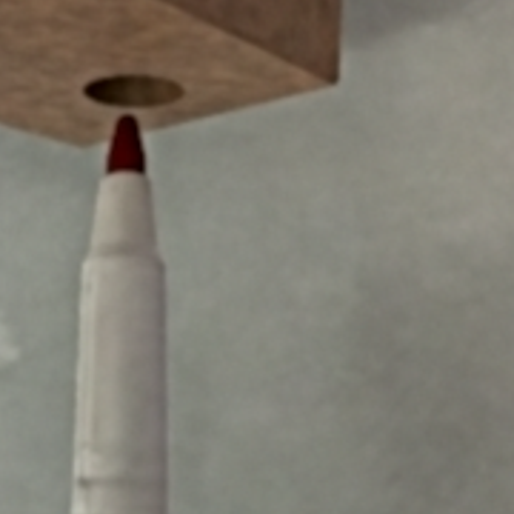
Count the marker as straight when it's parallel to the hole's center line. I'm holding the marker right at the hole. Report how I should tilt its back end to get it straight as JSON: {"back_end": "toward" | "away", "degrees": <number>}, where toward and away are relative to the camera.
{"back_end": "away", "degrees": 6}

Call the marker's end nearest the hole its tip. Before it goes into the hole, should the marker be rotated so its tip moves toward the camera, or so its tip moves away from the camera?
It should be rotated so its tip moves toward the camera.
